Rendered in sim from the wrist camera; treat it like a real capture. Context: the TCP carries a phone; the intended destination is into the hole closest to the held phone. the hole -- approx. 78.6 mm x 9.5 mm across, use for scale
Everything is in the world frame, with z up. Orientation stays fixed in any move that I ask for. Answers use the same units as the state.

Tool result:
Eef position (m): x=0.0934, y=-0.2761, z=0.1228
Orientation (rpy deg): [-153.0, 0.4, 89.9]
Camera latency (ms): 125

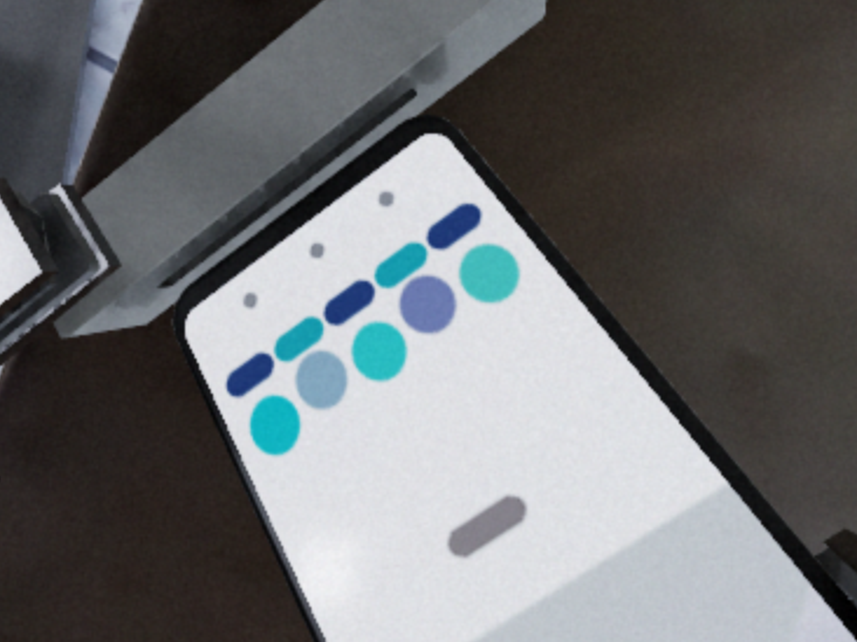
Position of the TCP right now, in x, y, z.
x=0.0934, y=-0.2761, z=0.1228
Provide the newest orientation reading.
[-153.0, 0.4, 89.9]
